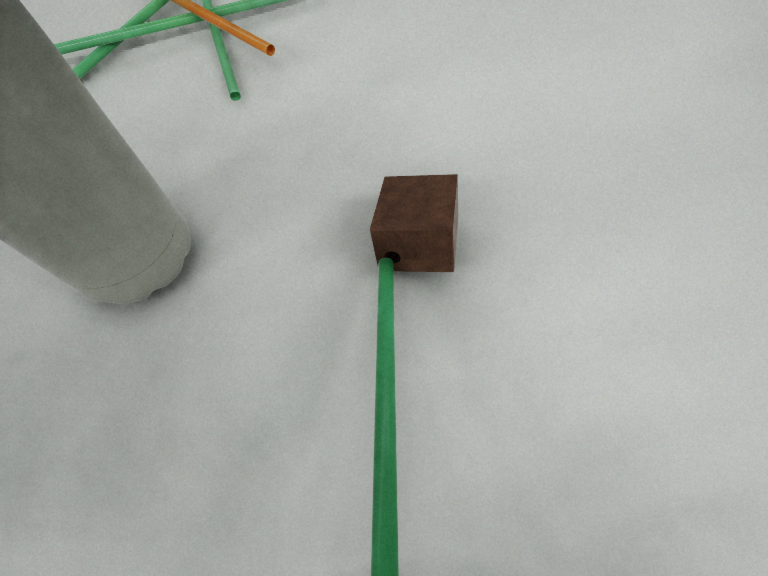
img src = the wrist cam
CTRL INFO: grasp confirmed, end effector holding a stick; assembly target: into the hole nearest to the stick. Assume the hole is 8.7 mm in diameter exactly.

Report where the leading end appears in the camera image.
(385, 263)
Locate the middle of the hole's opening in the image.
(392, 257)
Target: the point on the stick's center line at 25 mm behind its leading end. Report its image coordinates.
(385, 296)
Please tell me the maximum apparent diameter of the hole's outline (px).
17 px
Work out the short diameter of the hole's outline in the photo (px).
12 px
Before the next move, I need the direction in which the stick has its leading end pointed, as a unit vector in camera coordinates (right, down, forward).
[0.00, -0.67, 0.75]
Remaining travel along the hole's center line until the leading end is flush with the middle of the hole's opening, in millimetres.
2 mm
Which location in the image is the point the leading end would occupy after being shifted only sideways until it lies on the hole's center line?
(391, 259)
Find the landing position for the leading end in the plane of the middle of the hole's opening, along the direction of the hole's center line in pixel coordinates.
(386, 261)
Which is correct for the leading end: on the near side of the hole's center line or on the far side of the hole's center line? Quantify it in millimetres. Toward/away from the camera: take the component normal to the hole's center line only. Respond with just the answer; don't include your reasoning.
Far side, 4 mm
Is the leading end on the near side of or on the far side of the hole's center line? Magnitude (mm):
Far side, 4 mm
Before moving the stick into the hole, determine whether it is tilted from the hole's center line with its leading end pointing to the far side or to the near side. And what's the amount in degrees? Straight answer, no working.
Far side, 8.3°
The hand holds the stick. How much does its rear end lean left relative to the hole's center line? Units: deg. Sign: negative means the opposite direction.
-8.0
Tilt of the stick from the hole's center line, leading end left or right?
Left
